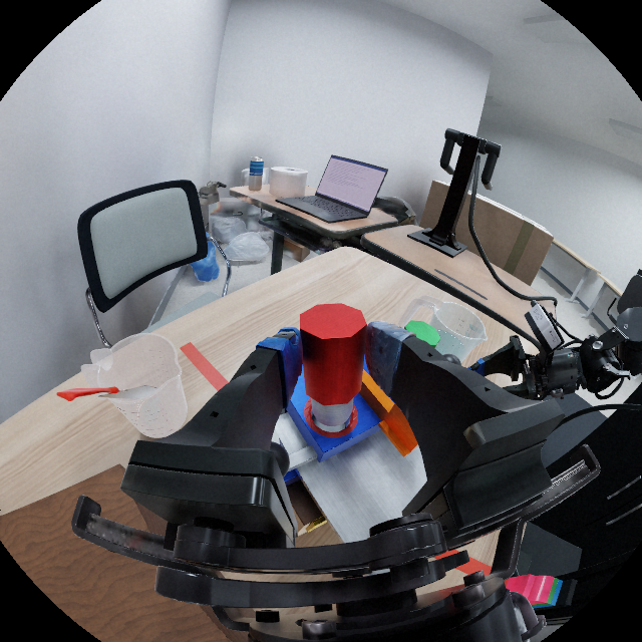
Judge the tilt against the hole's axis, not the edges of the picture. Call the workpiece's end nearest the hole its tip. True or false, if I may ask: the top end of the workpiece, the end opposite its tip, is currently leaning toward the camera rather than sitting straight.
False
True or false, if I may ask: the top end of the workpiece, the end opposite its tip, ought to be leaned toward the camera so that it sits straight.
True
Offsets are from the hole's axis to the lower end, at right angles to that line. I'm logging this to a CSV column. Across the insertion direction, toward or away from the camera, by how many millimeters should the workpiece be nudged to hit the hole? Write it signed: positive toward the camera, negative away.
-2.6
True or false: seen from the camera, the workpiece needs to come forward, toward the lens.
False
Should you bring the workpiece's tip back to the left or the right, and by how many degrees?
The left, 11.7°
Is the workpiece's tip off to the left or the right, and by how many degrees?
The right, 11.7°
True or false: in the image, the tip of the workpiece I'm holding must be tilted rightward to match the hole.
False
